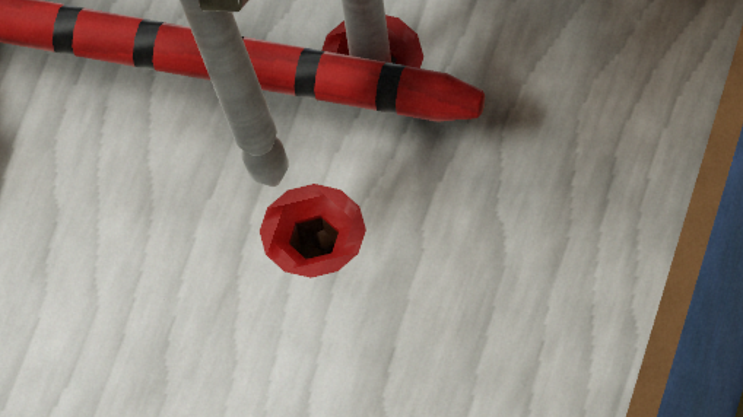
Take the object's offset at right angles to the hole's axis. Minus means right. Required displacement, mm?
-2.8 mm

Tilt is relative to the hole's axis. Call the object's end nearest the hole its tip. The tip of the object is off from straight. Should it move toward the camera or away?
away

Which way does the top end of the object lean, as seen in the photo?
Left

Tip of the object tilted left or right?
Right

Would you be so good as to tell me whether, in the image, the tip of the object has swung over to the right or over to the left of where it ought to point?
It has swung 6° over to the right.
